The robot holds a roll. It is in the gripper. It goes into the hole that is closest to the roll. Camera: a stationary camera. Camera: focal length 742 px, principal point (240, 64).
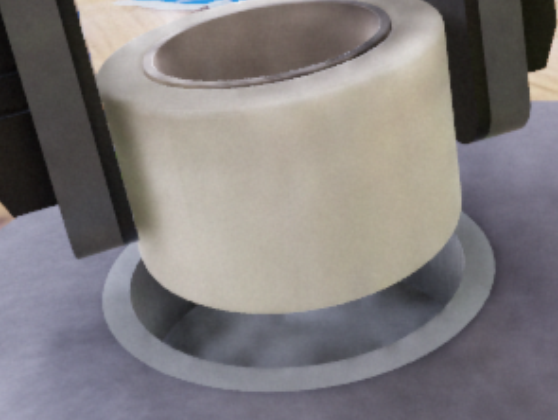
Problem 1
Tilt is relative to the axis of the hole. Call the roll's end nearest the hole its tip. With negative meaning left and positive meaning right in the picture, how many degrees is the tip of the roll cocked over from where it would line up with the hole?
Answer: 3°

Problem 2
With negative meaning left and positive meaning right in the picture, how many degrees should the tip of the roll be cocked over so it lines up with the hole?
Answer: -3°

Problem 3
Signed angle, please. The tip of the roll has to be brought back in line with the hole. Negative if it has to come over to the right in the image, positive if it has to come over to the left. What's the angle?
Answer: 3°

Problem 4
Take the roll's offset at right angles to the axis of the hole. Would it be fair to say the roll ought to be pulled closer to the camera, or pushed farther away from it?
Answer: pulled

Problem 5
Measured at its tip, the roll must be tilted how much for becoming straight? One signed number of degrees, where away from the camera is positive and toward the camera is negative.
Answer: -4°

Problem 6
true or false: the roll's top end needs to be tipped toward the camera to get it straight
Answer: false

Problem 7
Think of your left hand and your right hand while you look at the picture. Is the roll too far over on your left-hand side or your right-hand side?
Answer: It's too far over on the right-hand side.

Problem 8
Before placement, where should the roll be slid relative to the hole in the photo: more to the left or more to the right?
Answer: It should be slid more to the left.
